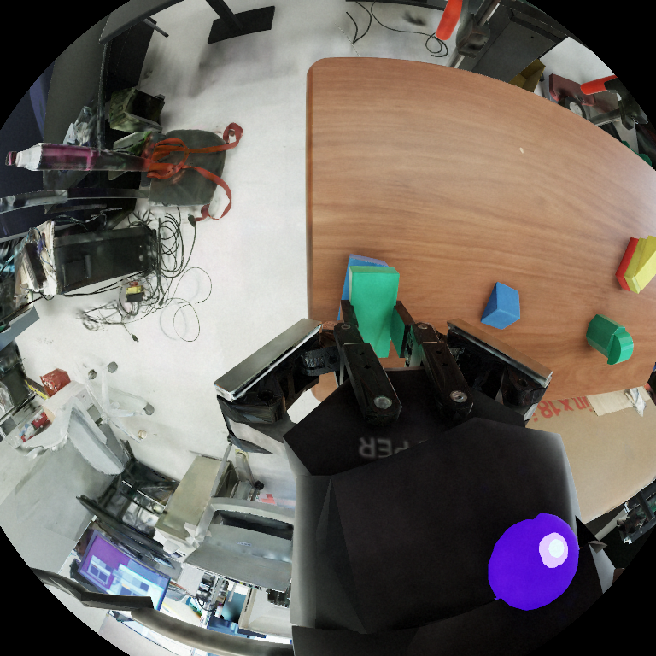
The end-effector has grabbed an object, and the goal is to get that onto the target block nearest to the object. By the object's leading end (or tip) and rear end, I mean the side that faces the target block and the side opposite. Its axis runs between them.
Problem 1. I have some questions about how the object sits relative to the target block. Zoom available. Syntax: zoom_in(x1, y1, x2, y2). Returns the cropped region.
zoom_in(290, 230, 450, 390)
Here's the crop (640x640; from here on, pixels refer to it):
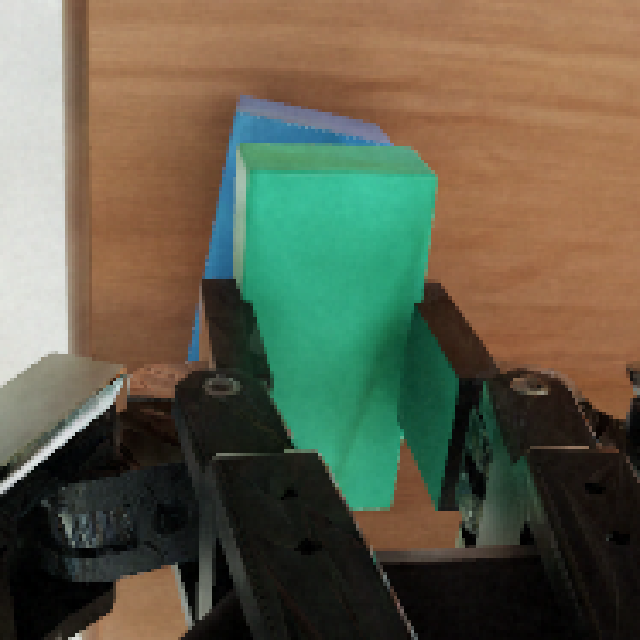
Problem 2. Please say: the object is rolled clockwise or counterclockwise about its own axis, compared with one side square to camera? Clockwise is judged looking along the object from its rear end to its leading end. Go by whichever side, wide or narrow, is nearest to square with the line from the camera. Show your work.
Across its leading end, its midline runs from [229, 315] to [393, 315]
Square to the camera, that would run from [234, 343] to [391, 287]
So it's rolled about 22° clockwise
=> clockwise
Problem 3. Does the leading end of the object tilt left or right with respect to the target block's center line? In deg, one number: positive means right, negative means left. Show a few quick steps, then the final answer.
Leading end at [312, 315]
10 mm back along its center line: [322, 342]
If it were straight, that would be at [315, 334]
The difference has a component of 7.0 px right
At about 6.29 px/mm, that's 7.0 / 6.29 = 1.1 mm
Its rear end leans asin(1.1 / 10) = 6° that way, so its leading end points left
=> -6
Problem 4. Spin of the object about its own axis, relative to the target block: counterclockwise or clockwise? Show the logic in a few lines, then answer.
Across its leading end, its midline runs from [229, 315] to [393, 315]
Matched to the target block, that would run from [230, 302] to [391, 327]
So it's rolled about 9° counterclockwise
=> counterclockwise
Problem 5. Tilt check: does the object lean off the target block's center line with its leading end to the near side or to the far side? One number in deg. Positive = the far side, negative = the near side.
-9
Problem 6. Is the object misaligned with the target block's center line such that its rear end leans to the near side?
no
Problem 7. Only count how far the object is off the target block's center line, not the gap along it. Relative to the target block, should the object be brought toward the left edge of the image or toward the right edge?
It should be brought toward the left edge.
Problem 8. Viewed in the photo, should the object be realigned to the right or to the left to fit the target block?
Left
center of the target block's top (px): [281, 283]
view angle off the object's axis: 28 degrees
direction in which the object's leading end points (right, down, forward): [-0.03, -0.51, 0.86]
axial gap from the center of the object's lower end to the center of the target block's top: 18.9 mm
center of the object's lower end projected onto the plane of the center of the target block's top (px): [308, 284]
